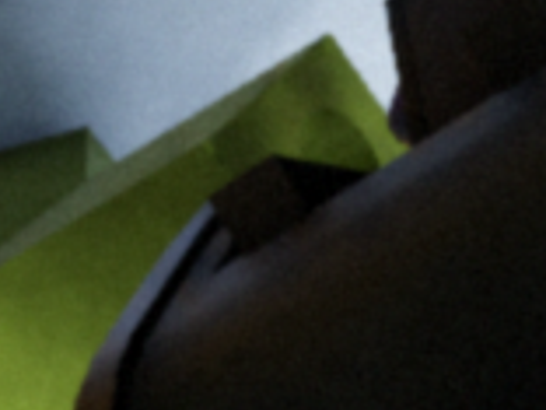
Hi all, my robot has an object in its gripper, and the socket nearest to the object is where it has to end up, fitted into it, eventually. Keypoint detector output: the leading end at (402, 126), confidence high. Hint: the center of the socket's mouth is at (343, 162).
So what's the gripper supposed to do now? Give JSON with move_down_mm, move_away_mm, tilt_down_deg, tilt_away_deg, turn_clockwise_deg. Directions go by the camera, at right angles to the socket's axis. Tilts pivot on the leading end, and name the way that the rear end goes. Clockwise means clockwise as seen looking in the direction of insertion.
{"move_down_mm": -0.2, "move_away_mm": 0.3, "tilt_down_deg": 3, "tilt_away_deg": 4, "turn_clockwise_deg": 0}
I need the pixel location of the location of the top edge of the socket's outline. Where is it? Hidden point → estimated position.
(313, 108)
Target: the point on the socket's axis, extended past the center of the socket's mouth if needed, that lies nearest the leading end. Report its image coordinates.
(403, 125)
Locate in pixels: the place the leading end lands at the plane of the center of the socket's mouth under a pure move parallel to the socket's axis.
(342, 163)
